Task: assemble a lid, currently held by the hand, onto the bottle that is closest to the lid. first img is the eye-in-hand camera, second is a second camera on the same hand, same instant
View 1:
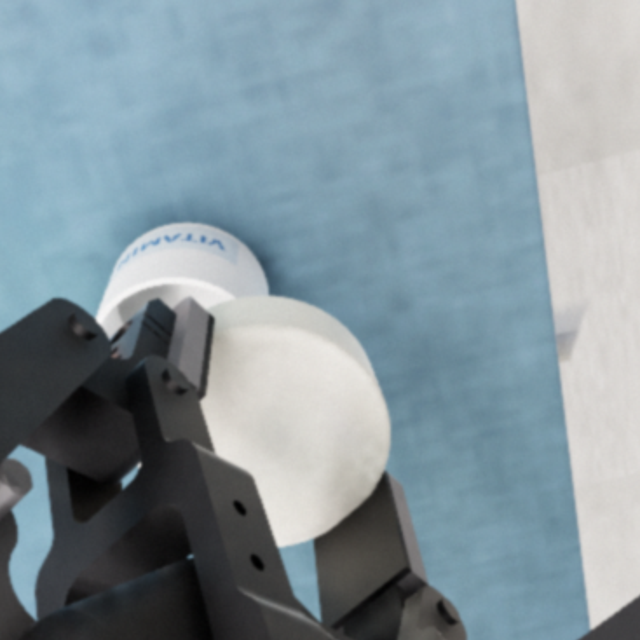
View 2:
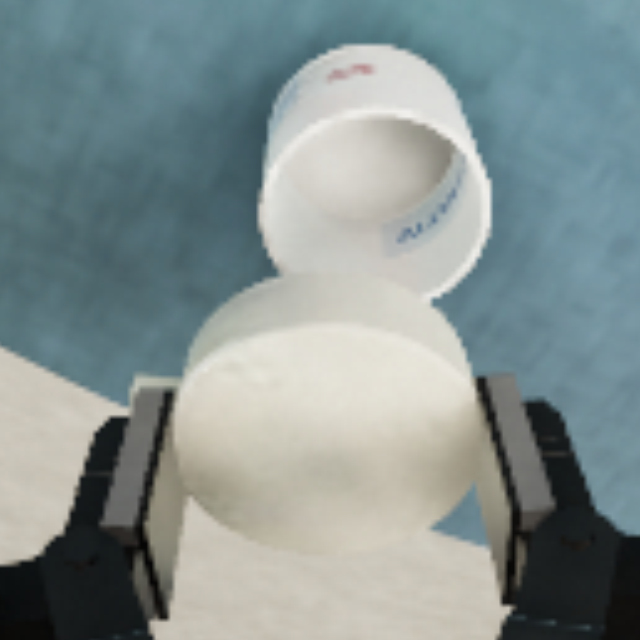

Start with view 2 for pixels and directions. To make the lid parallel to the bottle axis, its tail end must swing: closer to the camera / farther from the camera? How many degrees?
1.2° closer

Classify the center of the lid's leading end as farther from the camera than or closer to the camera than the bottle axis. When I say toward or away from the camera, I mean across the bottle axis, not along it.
Farther
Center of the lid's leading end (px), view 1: [262, 401]
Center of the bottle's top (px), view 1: [177, 362]
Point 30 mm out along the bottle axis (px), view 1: [167, 420]
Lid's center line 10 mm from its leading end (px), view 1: [262, 423]
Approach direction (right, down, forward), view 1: [-0.05, -0.38, 0.92]
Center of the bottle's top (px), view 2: [376, 216]
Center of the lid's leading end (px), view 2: [327, 388]
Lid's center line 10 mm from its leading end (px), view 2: [327, 422]
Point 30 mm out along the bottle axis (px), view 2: [385, 289]
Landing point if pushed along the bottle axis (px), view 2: [325, 300]
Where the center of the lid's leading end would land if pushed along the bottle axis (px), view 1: [261, 341]

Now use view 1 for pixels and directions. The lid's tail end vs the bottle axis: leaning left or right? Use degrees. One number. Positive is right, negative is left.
0.7
